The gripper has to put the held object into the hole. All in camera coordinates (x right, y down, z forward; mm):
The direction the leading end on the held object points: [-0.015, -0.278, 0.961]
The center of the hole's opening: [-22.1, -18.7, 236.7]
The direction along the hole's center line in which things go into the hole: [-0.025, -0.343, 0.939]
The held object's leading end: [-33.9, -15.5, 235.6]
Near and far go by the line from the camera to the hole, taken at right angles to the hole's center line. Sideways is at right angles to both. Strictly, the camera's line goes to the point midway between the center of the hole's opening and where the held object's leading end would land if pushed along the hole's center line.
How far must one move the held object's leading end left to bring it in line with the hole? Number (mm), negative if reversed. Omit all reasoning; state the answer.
-10.3

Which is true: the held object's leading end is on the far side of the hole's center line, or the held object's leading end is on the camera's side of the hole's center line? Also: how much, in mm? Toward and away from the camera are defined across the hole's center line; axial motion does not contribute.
Far side, 6.4 mm

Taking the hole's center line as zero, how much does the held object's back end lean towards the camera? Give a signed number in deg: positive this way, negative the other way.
4

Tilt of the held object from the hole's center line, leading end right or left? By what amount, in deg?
Right, 2°
